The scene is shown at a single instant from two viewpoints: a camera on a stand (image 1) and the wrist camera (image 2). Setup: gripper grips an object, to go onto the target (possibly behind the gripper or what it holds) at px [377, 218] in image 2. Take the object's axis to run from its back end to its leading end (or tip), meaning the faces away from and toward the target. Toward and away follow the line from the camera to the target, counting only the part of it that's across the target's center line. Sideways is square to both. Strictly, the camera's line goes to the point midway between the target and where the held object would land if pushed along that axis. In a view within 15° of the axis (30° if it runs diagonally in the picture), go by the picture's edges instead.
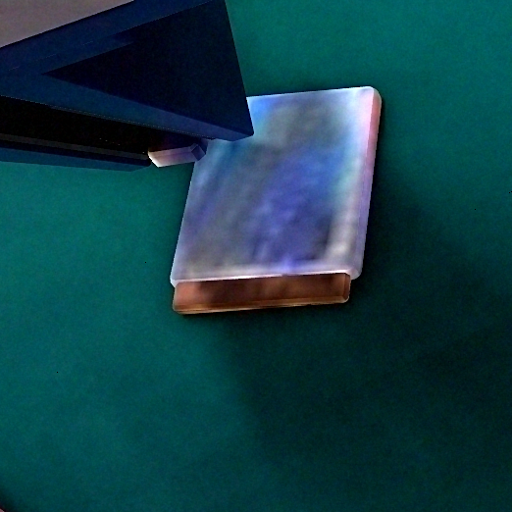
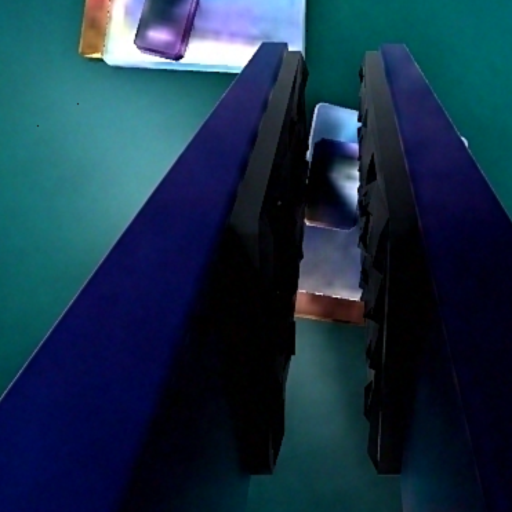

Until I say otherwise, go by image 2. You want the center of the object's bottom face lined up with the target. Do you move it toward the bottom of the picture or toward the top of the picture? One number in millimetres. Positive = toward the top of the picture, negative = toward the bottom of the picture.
-4.3
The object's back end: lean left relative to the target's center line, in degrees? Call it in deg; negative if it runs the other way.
2
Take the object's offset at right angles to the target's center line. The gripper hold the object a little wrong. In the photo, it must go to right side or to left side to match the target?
Right side
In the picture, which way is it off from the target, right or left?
left
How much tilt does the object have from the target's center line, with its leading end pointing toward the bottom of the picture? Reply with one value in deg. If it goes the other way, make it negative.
2
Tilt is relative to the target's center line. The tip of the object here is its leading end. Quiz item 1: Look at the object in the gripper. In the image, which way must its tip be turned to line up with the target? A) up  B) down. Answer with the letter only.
A
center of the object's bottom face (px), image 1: [186, 126]
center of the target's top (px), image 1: [271, 188]
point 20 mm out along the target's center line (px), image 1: [220, 106]
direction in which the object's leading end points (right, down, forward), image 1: [0.43, 0.47, 0.77]
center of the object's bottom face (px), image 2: [335, 185]
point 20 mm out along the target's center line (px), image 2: [392, 209]
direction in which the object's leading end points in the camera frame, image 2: [-0.02, 0.14, 0.99]
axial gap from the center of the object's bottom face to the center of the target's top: 13.2 mm
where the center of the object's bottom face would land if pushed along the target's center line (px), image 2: [332, 194]
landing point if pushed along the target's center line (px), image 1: [221, 178]
